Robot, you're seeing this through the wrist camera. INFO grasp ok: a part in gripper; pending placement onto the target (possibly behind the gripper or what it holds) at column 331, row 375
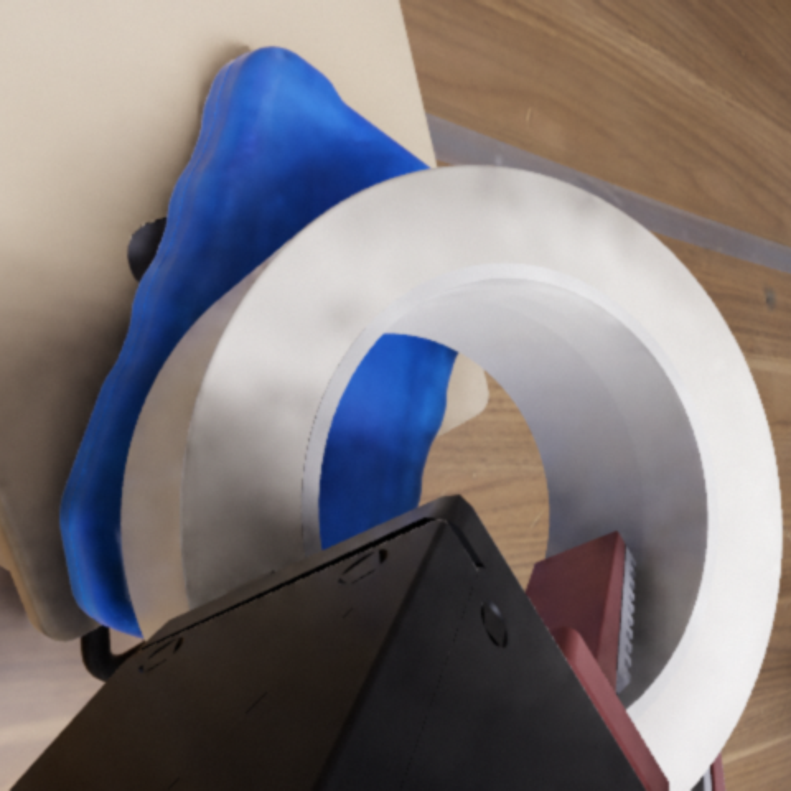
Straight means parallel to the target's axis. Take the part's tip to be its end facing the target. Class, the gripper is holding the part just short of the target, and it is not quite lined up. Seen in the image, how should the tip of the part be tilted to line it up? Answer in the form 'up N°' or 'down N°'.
up 7°
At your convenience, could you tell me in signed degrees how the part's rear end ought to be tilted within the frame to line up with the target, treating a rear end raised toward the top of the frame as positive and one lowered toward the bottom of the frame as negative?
-7°
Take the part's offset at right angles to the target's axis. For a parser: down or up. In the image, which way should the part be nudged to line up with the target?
up
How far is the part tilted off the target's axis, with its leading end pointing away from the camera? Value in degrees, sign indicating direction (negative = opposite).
16
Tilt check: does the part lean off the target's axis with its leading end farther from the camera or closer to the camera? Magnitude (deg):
16° farther
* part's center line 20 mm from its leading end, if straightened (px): (467, 527)
